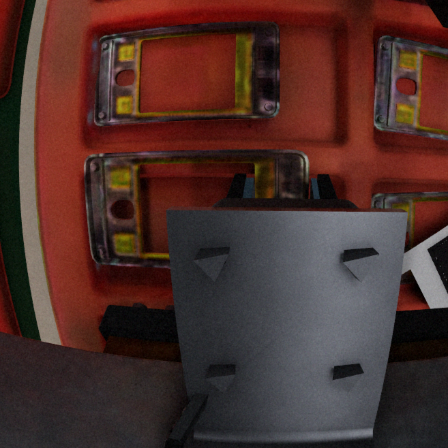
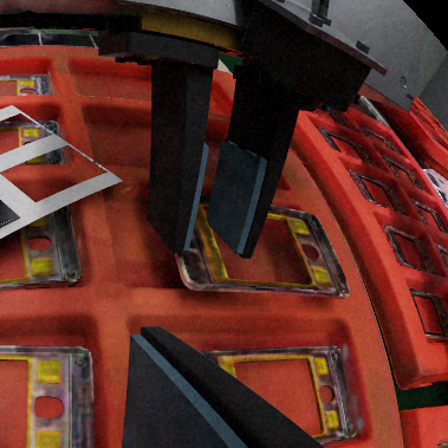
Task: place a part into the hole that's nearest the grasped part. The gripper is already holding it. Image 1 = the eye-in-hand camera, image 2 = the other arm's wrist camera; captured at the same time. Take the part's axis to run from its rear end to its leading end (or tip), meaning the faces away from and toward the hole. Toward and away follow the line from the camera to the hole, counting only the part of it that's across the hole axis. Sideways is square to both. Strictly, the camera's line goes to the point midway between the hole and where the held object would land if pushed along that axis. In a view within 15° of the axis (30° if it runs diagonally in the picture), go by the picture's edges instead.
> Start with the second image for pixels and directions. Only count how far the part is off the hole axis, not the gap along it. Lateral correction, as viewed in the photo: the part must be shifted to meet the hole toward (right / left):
Left
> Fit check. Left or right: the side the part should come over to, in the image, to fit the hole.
Left
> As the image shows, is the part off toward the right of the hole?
Yes
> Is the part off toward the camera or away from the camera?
toward the camera
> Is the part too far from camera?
No
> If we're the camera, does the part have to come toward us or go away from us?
away from us
